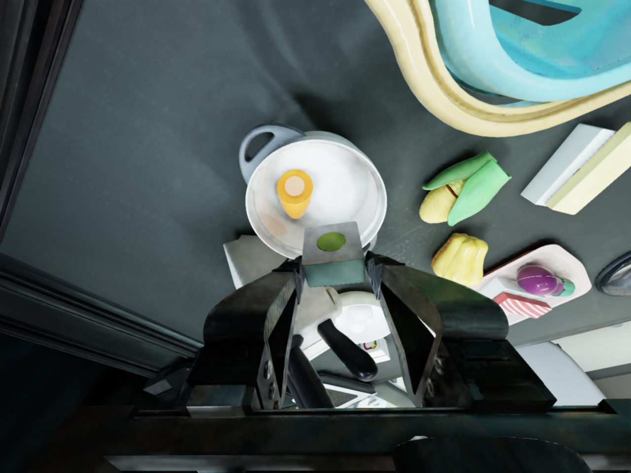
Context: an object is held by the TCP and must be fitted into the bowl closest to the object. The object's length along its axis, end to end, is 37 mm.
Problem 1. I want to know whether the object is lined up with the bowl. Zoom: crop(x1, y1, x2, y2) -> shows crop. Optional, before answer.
crop(210, 50, 480, 320)
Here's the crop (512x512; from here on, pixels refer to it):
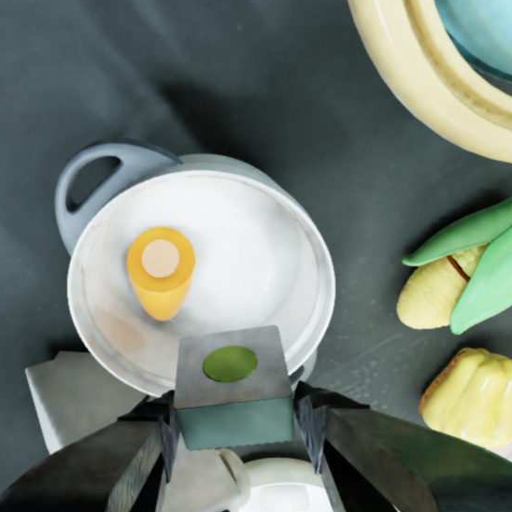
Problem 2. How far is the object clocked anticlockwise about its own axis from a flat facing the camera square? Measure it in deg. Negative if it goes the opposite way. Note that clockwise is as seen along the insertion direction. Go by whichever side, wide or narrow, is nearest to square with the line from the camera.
5
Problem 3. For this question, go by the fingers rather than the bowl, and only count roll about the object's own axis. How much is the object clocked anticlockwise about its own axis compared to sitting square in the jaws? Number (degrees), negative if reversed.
8
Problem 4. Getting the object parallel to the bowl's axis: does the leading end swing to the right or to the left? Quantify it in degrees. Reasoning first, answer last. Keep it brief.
Leading end at [231, 352]
30 mm back along its center line: [235, 409]
If it were straight, that would be at [235, 408]
The difference has a component of 0.7 px to the left
At about 3.05 px/mm, that's 0.7 / 3.05 = 0.2 mm
Its tail end leans asin(0.2 / 30) = 0° that way
=> 0°
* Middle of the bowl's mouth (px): [201, 309]
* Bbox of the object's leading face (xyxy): [179, 324, 281, 377]
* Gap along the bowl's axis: 29.5 mm
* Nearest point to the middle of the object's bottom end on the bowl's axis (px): [200, 350]
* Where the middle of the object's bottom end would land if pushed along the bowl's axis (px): [228, 311]
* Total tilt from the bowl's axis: 1°
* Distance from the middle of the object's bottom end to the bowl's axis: 12.1 mm
